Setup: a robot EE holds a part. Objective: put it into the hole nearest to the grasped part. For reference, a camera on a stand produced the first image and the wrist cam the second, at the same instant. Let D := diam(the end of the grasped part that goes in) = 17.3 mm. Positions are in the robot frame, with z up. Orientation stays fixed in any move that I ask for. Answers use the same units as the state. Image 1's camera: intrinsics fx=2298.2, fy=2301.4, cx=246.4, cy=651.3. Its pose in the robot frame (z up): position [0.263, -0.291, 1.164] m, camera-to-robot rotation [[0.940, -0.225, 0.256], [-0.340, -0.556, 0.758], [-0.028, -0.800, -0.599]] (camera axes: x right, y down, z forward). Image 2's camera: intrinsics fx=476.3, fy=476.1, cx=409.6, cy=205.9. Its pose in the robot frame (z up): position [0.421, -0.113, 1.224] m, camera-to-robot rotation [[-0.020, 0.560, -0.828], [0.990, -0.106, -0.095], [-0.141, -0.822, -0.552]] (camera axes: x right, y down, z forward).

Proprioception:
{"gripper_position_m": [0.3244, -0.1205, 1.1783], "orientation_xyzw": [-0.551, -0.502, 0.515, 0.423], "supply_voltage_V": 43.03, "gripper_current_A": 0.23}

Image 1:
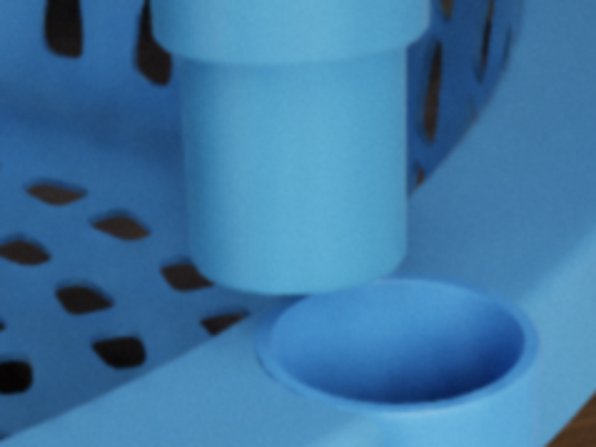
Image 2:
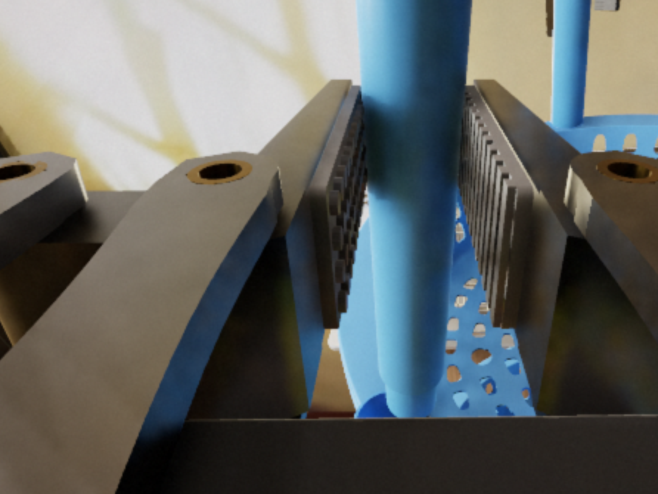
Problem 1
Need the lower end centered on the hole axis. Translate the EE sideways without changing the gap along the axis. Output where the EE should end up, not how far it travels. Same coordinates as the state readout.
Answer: [0.3290, -0.1299, 1.1783]

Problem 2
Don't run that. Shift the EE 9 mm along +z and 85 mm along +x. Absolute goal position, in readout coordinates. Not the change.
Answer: [0.4094, -0.1205, 1.1873]
